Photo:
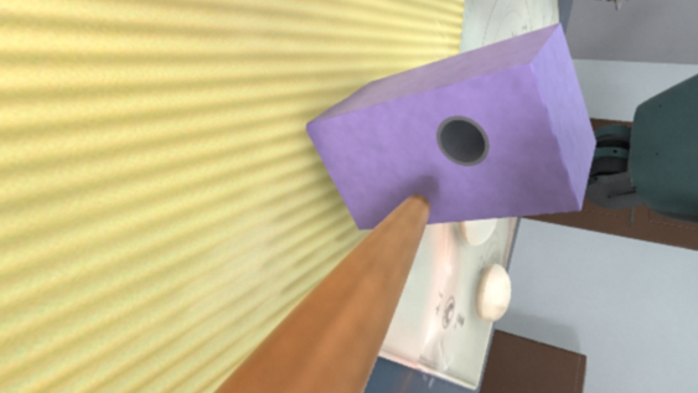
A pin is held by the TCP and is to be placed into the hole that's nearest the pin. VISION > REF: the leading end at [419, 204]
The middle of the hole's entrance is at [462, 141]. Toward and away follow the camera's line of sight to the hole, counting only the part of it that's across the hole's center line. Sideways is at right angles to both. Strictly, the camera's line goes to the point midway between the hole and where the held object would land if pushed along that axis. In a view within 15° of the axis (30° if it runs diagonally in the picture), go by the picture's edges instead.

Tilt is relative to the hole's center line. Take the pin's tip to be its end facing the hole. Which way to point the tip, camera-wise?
Toward the camera.
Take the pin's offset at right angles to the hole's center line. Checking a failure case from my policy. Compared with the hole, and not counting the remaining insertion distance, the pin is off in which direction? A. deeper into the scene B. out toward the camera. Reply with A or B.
A
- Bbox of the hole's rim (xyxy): [440, 119, 485, 162]
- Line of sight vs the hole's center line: 35.8°
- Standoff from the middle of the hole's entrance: 30.1 mm
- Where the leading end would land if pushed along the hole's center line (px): [456, 156]
